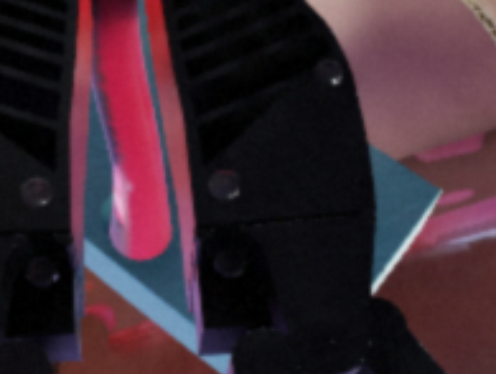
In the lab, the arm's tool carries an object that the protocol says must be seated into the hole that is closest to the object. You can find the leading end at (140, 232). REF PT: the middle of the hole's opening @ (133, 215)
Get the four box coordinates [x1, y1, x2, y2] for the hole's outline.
[100, 186, 165, 245]
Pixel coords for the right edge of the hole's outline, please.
(165, 211)
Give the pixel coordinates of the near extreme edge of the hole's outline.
(137, 245)
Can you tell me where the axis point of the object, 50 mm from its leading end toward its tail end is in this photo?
(131, 153)
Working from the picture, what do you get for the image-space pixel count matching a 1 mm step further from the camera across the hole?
3.2
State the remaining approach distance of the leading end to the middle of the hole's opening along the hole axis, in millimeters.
10.7 mm
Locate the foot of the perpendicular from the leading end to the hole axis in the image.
(130, 201)
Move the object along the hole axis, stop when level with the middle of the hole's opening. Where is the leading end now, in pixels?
(142, 245)
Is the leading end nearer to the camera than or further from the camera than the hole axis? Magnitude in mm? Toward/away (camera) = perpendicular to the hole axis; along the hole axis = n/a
Nearer, 9.5 mm
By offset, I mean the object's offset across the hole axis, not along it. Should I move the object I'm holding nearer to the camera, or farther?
I should move it farther.
